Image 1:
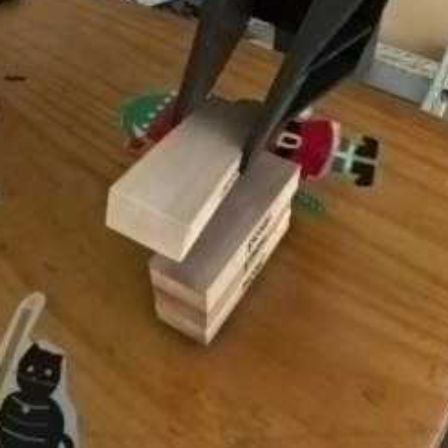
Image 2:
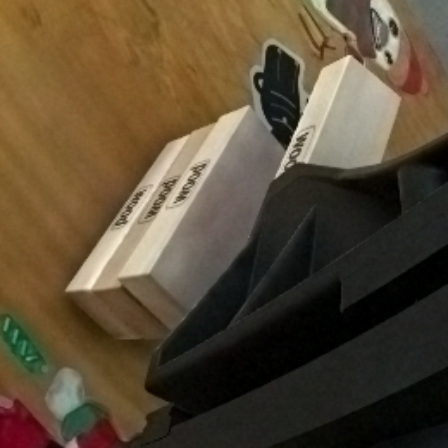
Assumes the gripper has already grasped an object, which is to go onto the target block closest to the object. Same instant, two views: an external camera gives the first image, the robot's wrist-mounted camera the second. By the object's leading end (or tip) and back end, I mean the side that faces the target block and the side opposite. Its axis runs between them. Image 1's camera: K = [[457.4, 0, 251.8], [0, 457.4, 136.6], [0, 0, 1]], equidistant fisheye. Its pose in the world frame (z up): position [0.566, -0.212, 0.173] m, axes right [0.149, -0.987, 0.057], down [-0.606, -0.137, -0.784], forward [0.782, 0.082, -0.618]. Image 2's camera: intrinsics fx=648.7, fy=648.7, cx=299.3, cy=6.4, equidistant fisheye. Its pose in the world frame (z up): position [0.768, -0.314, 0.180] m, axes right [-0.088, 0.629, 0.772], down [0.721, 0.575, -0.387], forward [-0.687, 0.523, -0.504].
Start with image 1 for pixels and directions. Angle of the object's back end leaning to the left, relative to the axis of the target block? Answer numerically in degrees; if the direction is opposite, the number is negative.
-14
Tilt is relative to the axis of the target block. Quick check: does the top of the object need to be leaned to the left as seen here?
Yes.
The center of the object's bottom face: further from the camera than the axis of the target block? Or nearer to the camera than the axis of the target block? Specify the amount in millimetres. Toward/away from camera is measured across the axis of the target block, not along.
Nearer, 6.0 mm
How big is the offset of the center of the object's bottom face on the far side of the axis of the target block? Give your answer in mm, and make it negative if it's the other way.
-6.0
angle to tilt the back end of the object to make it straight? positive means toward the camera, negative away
+7°
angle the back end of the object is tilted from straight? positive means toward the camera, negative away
-7°
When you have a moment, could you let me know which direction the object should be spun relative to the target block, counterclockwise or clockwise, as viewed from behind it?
Clockwise
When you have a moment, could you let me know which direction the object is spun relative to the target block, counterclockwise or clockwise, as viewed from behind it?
Counterclockwise
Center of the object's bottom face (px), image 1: (193, 179)
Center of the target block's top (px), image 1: (232, 208)
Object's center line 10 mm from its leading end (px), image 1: (200, 155)
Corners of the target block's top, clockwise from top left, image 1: (251, 143), (303, 164), (207, 295), (145, 261)
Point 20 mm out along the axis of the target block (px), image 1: (234, 169)
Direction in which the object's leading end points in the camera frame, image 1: [-0.29, 0.82, 0.49]
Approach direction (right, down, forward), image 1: [-0.06, 0.78, 0.62]
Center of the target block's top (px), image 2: (229, 206)
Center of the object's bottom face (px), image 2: (311, 183)
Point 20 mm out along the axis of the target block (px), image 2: (279, 192)
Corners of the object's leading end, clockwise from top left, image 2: (321, 67), (373, 110), (298, 312), (231, 272)
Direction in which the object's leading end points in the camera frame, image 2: [-0.60, 0.38, 0.71]
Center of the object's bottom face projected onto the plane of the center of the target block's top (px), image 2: (260, 198)
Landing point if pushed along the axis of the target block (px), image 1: (195, 219)
